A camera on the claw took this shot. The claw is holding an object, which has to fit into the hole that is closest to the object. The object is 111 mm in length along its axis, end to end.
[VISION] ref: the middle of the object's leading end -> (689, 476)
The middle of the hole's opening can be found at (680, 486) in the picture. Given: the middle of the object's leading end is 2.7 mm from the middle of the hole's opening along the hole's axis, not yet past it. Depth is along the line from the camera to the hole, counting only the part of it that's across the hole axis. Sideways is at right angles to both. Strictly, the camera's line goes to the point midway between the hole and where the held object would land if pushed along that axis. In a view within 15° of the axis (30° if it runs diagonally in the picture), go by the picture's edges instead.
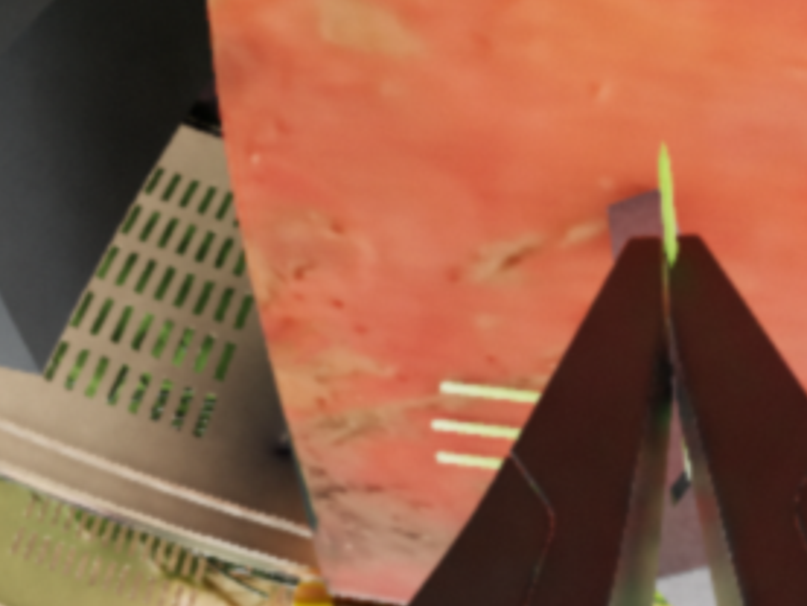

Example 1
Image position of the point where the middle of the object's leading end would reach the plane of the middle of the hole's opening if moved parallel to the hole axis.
(693, 482)
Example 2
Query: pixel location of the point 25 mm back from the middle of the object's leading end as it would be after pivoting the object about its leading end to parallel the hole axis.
(650, 414)
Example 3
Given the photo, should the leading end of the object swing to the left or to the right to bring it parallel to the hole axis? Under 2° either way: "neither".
right
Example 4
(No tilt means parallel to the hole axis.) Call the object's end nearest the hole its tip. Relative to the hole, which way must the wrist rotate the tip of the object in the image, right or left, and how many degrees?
Right, 7 degrees
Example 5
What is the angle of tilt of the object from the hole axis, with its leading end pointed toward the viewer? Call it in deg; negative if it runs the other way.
-20
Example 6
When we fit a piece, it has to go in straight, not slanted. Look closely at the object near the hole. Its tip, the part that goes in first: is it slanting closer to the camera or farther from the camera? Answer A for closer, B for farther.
B
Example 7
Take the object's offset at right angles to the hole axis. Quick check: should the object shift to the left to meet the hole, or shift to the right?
It should shift to the left.
